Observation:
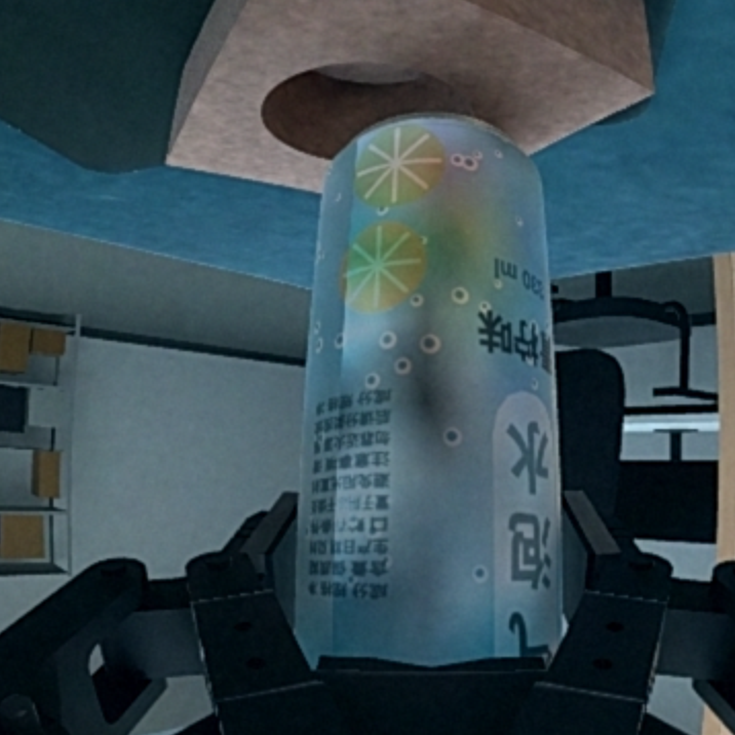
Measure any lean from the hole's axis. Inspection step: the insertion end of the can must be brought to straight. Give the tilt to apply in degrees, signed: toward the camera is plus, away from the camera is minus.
11.7°
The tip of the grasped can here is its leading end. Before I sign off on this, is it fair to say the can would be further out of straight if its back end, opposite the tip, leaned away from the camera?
No
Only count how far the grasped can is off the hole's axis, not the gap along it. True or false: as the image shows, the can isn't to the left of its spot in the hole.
True
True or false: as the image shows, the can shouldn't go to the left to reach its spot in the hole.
False
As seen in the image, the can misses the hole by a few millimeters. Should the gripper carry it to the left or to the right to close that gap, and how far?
To the left, 18 mm
